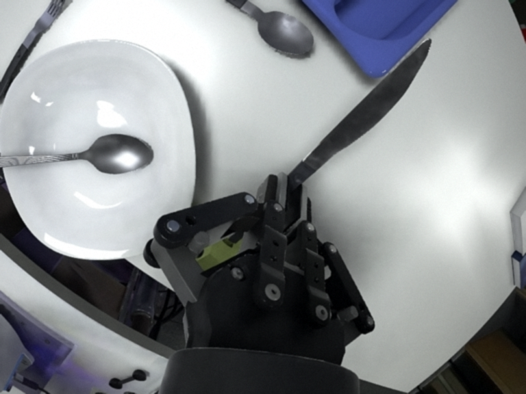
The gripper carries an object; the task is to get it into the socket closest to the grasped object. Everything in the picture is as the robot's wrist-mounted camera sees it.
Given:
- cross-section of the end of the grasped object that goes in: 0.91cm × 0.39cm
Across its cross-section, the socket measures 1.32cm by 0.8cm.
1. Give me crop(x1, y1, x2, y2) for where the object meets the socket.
crop(180, 180, 280, 280)
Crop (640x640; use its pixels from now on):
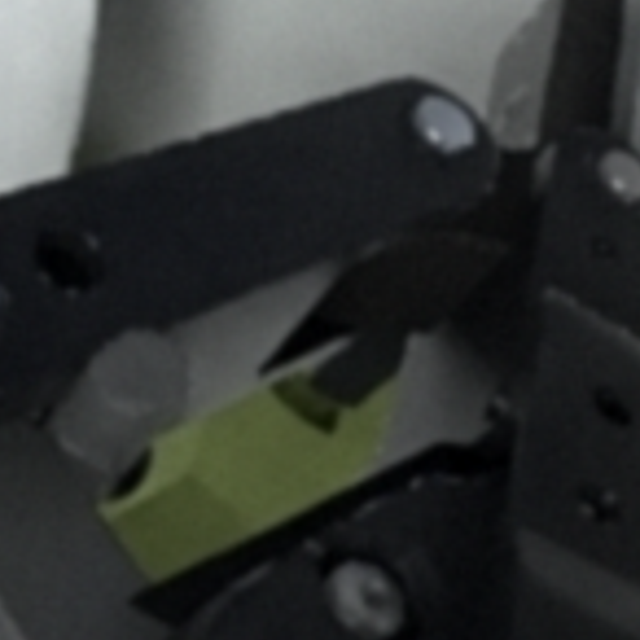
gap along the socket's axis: 4.0 mm
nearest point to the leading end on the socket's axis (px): (322, 386)
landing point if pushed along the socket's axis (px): (311, 403)
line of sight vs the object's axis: 39°

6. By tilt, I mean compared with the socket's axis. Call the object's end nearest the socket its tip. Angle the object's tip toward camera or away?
toward
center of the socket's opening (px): (304, 396)
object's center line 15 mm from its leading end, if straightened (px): (399, 350)
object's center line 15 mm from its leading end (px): (378, 345)
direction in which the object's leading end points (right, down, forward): [-0.54, 0.55, 0.64]
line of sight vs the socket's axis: 49°

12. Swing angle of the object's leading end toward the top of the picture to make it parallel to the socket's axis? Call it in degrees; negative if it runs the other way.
8

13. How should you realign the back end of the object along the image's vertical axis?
Tilt it down
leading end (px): (329, 393)

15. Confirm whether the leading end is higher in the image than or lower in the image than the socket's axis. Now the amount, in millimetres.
lower, 1.4 mm

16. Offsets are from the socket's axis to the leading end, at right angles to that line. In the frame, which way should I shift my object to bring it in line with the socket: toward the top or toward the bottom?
top
